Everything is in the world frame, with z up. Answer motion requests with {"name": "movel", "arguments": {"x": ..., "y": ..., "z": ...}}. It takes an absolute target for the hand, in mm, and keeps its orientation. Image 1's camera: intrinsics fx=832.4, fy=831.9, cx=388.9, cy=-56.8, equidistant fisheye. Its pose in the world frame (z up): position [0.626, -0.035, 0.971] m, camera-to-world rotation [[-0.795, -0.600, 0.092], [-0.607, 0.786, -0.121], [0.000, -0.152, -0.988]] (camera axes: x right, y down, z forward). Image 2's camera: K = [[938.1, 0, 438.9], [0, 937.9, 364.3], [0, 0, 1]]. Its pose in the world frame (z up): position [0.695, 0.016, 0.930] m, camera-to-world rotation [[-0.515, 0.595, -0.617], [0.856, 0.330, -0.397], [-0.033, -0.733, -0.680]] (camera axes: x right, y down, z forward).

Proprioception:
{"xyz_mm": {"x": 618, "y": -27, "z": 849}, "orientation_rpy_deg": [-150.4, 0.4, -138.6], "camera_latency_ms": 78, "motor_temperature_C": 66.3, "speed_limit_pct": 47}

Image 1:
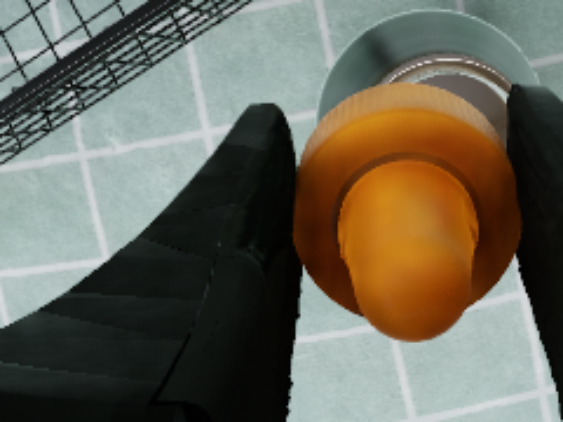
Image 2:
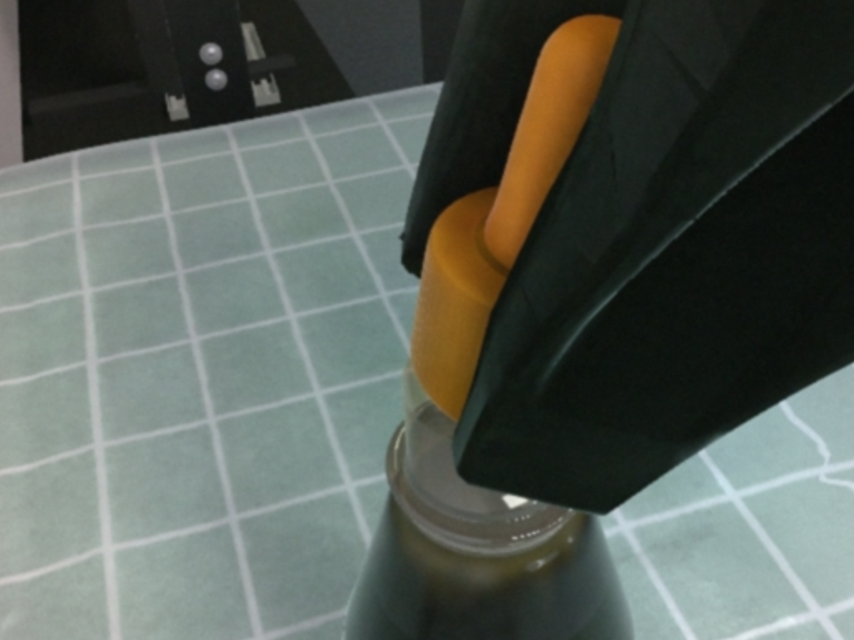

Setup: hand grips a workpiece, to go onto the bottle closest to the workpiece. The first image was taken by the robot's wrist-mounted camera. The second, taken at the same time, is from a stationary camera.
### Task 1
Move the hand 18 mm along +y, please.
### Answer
{"name": "movel", "arguments": {"x": 618, "y": -9, "z": 849}}
